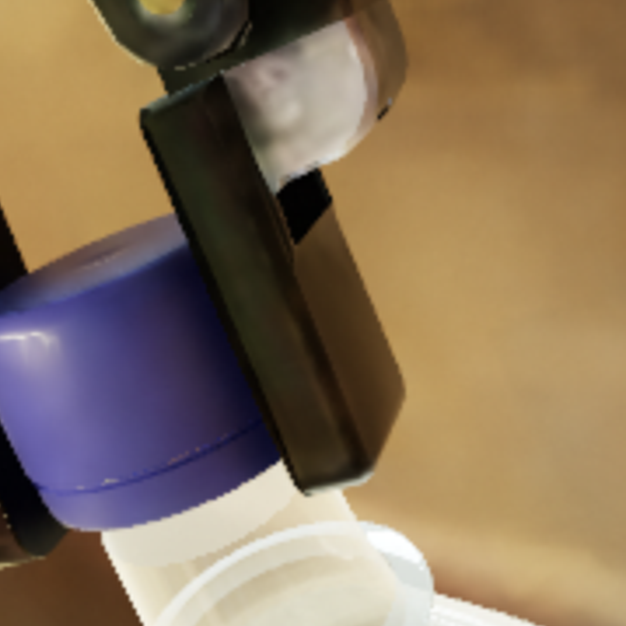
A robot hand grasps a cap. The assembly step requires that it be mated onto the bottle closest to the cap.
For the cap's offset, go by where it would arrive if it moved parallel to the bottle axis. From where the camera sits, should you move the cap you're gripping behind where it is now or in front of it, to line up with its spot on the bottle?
In front

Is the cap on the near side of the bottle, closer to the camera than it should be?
No

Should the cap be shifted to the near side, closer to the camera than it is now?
Yes

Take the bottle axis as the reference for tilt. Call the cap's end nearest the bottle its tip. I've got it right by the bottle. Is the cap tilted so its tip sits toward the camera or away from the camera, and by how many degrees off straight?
Tip toward the camera, 9°

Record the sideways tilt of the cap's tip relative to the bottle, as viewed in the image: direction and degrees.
Left, 4°

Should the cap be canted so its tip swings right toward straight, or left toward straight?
Right

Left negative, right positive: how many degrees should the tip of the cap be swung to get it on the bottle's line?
4°
